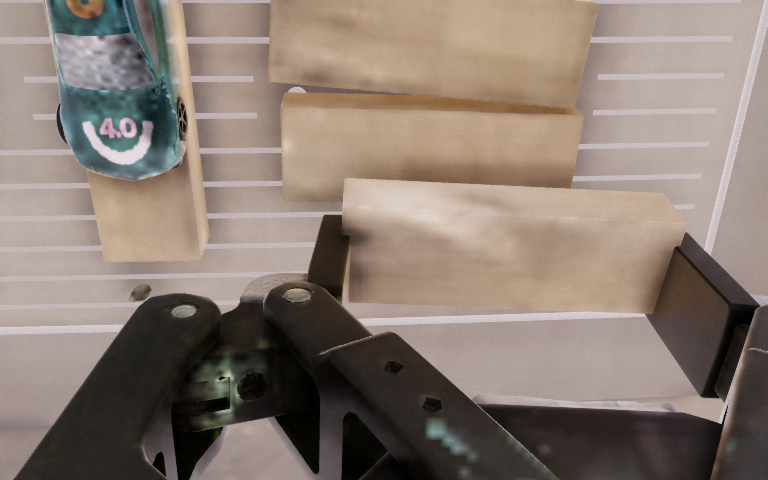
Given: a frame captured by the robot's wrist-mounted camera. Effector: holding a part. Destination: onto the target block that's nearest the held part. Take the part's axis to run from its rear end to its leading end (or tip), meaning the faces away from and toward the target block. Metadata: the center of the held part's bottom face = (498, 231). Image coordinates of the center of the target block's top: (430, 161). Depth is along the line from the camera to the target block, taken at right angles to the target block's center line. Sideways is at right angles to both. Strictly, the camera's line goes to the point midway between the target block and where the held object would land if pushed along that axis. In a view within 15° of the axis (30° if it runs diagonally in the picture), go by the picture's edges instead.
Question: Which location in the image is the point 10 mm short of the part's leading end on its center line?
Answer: (505, 253)
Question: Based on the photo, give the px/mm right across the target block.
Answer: 4.0
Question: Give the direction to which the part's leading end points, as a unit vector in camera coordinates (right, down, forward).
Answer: [-0.02, -0.51, 0.86]
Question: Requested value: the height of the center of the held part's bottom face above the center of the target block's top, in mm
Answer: 15
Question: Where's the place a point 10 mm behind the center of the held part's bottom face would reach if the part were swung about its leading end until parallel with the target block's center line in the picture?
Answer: (506, 250)
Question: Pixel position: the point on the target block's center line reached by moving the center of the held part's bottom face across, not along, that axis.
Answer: (438, 184)
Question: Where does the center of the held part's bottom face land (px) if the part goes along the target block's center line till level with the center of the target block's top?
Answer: (486, 206)
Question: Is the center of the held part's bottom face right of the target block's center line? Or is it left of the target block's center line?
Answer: right
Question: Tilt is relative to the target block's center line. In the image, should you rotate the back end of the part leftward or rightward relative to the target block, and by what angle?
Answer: Rightward, 3°
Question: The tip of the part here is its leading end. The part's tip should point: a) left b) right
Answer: a
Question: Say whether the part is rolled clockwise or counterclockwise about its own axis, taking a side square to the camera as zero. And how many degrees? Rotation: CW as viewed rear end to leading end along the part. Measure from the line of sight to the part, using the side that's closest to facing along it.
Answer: 25 deg clockwise
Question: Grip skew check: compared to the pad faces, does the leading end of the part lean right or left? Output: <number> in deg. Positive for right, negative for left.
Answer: -2
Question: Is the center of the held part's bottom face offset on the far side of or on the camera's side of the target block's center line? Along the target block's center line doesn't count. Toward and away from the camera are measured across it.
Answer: far side
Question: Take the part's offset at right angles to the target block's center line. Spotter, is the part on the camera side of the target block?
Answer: No
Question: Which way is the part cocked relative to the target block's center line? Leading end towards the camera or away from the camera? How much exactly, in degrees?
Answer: 3 deg towards
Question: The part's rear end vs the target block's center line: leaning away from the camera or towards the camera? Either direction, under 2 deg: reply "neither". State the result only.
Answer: away
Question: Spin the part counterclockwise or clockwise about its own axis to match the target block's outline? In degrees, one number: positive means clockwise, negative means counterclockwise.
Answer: -1
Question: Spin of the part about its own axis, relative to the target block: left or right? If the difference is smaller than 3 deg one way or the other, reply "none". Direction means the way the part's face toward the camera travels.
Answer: none
